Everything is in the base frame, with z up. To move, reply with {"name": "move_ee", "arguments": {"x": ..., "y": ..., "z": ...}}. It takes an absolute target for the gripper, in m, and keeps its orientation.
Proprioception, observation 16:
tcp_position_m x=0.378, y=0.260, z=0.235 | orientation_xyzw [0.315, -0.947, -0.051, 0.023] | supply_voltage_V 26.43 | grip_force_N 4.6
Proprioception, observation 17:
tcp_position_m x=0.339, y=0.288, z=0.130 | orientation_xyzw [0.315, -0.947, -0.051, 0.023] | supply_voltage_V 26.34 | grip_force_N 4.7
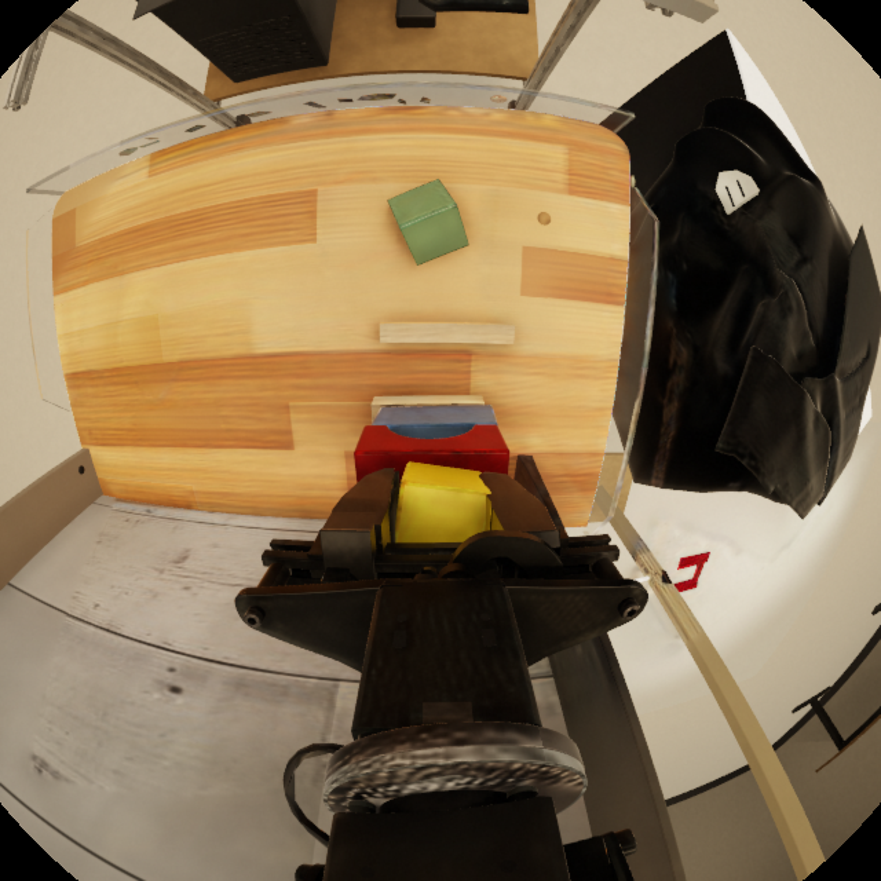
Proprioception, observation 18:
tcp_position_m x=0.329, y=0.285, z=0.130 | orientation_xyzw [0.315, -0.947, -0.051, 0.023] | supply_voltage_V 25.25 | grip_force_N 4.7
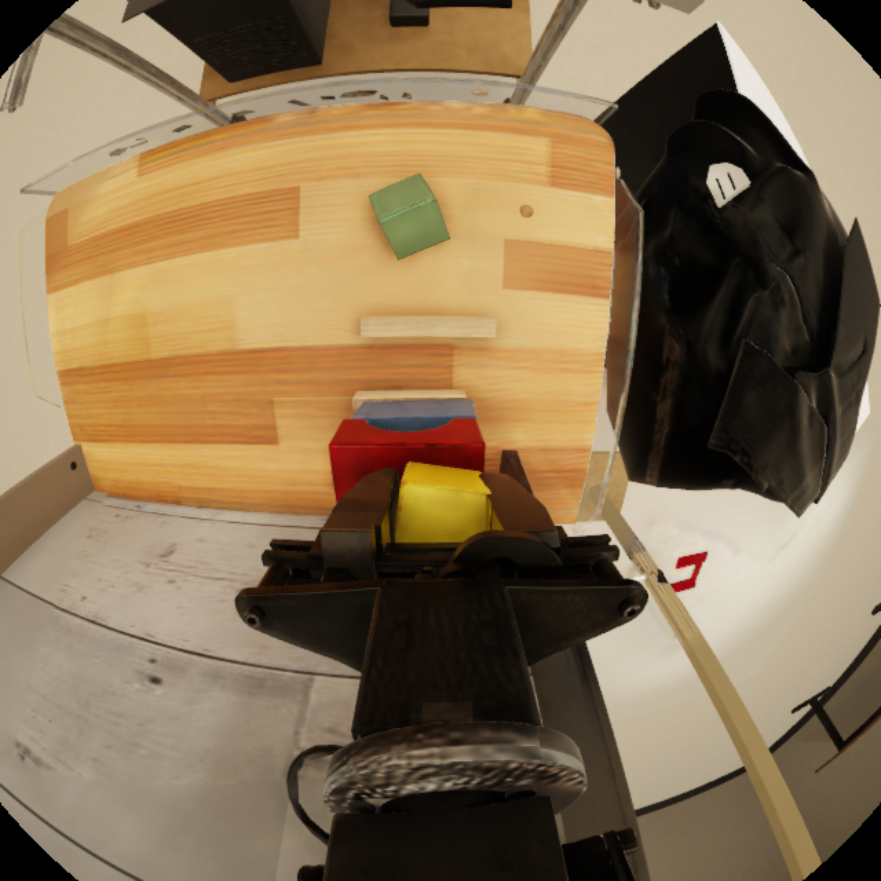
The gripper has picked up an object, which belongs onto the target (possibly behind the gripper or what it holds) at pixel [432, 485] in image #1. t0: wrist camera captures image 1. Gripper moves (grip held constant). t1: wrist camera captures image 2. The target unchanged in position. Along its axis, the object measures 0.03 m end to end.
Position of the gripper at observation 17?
x=0.339, y=0.288, z=0.130

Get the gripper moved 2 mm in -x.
{"name": "move_ee", "arguments": {"x": 0.327, "y": 0.285, "z": 0.130}}
